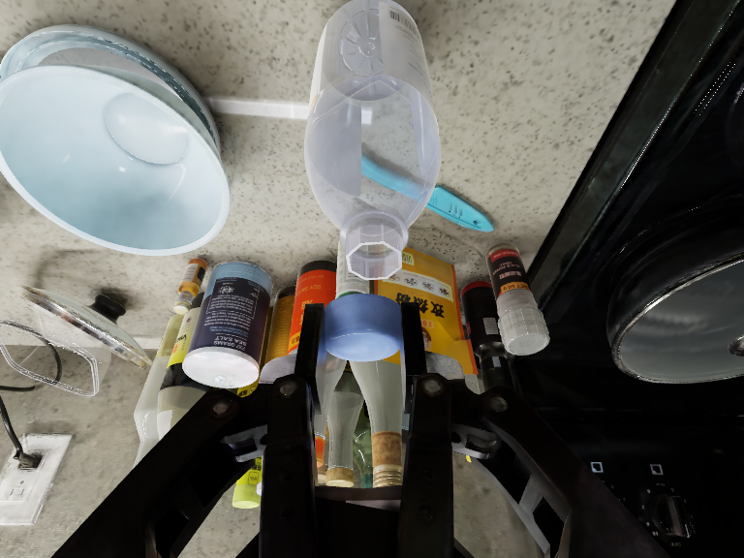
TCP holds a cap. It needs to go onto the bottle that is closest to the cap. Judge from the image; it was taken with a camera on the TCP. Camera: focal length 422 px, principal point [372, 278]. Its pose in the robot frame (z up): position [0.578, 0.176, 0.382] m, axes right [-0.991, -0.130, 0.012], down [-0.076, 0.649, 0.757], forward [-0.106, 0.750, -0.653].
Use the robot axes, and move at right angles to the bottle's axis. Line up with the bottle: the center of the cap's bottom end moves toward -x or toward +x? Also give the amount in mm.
-x, 5.1 mm

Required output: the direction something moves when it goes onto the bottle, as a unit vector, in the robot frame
[0.00, 0.00, -1.00]

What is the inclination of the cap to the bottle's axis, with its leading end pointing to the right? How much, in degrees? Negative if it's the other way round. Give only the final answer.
-0.1

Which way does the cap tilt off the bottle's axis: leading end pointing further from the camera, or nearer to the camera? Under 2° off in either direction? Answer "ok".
Nearer

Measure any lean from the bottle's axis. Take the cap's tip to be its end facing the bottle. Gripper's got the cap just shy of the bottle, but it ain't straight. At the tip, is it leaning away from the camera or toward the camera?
Toward

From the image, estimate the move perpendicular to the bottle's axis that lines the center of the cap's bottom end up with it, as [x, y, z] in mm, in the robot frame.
[-5.1, -0.4, 0.0]

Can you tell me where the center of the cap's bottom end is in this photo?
[362, 313]

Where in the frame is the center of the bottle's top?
[374, 261]

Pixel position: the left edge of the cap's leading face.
[323, 313]

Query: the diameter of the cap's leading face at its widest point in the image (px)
78 px

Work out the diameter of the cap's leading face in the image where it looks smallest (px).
38 px

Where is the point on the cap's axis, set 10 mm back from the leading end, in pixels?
[363, 335]

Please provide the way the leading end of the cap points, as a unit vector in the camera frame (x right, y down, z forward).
[-0.01, -0.84, 0.55]

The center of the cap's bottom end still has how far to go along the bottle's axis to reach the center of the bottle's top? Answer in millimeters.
29.0 mm

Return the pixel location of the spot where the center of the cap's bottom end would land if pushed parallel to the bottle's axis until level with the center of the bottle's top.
[363, 261]
